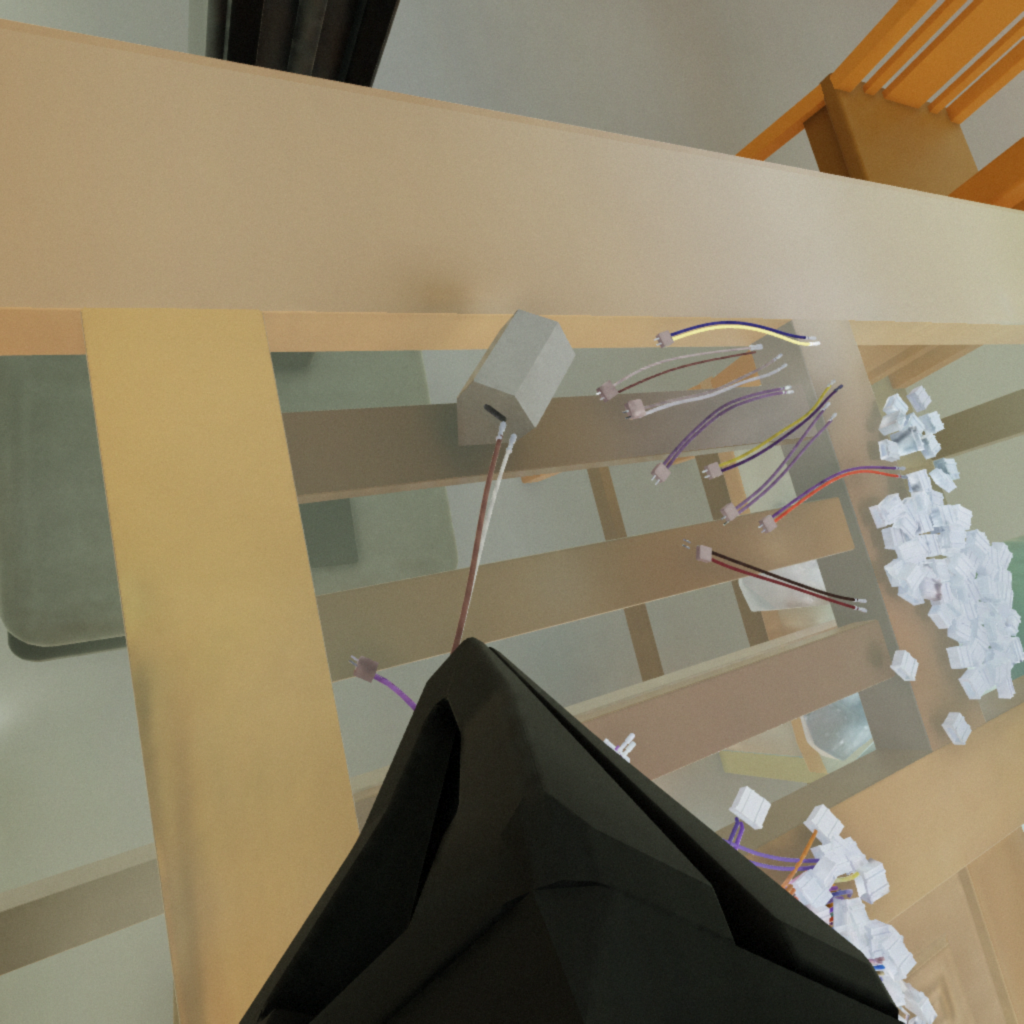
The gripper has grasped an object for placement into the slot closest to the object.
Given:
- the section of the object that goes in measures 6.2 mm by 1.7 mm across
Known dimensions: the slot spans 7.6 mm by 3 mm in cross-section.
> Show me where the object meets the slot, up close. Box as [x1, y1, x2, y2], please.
[420, 390, 570, 540]
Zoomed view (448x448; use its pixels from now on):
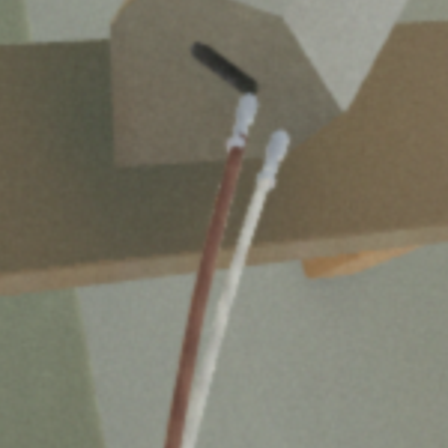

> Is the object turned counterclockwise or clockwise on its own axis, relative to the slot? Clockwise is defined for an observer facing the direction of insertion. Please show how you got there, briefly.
Across its leading end, its midline runs from [244, 92] to [286, 137]
Matched to the slot, that would run from [238, 97] to [293, 132]
So it's rolled about 17° clockwise
=> Clockwise

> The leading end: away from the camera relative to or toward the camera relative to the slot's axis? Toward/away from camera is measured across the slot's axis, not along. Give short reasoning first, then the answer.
Leading end at [265, 115], slot at [224, 69]
Gap along the axis ≈ 3.7 mm
Pushed straight in, it lands at [283, 85]
Its miss has a component of 15.9 px toward the camera
Scale that way ≈ 5.94 px/mm
Offset = 15.9 / 5.94 = 2.7 mm
=> Toward

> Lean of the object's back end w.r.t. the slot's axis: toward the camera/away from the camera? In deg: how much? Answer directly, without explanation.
Toward, 17°

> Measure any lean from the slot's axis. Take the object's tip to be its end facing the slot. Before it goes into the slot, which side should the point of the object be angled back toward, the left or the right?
It should be angled back toward the right.

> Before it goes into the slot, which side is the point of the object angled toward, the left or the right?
It's angled toward the left.

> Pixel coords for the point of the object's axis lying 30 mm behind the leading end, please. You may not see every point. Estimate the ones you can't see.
[202, 352]

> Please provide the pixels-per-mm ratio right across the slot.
10.7
